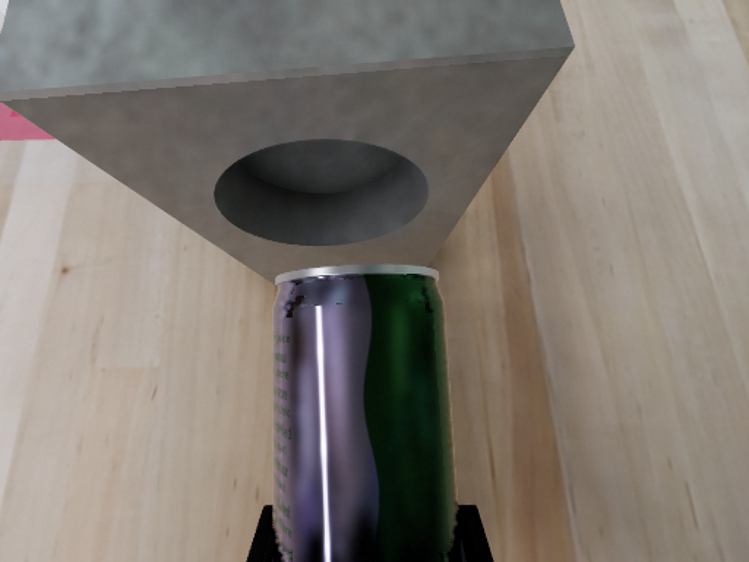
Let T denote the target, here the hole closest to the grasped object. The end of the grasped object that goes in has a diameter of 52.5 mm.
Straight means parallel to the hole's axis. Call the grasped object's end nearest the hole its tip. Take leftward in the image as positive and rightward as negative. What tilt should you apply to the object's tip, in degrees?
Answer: 3.2°
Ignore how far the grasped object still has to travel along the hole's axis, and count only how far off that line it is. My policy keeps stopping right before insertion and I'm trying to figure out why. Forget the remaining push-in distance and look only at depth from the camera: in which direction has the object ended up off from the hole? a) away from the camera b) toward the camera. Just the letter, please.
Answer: a
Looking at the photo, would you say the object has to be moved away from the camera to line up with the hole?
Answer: No
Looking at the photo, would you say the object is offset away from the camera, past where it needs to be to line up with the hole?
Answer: Yes
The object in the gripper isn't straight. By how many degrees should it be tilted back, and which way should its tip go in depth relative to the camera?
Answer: 7.2°, tip away from the camera
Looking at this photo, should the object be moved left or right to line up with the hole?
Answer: It should be moved left.
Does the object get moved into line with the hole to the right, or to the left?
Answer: left
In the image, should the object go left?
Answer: Yes
